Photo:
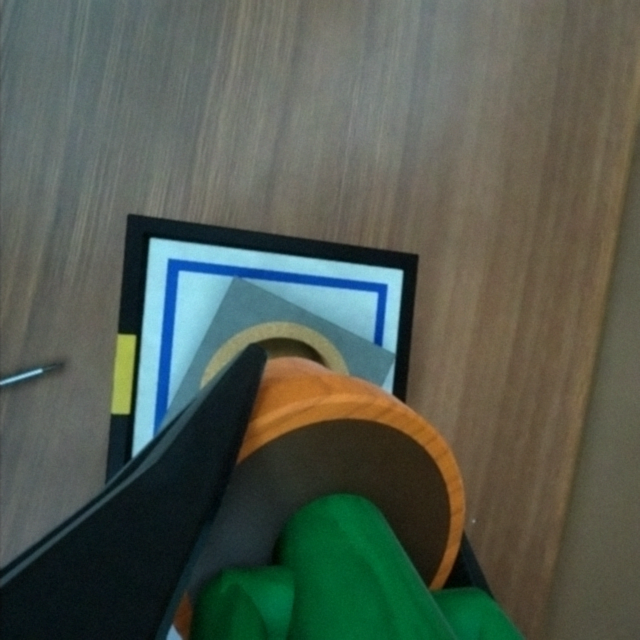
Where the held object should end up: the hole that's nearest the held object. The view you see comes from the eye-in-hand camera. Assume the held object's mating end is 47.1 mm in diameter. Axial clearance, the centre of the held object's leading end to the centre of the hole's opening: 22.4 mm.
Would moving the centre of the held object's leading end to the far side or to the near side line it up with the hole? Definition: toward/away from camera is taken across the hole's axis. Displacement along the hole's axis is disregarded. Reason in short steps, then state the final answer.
Leading end at (286, 418), hole at (279, 398)
Gap along the axis ≈ 22.4 mm
Pushed straight in, it lands at (280, 400)
Its miss has a component of 2.9 px to the far side
Scale that way ≈ 2.34 px/mm
Offset = 2.9 / 2.34 = 1.2 mm
=> Near side

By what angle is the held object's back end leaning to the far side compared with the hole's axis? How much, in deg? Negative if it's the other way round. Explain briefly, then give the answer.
If it were straight, the held object would be seen about 20° from end-on
It's seen about 26° from end-on
Its back end leans 26 - 20 = 6° to the far side, so its leading end points to the near side
=> 6

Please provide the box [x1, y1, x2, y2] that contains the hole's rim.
[215, 337, 337, 458]

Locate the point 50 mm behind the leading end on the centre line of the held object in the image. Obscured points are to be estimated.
(323, 524)

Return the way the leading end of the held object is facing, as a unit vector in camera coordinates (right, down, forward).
[-0.25, -0.13, 0.96]

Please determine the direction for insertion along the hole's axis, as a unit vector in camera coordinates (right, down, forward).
[-0.21, -0.03, 0.98]

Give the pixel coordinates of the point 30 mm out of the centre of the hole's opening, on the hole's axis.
(287, 422)

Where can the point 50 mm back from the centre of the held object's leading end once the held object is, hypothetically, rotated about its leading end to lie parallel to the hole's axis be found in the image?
(315, 500)
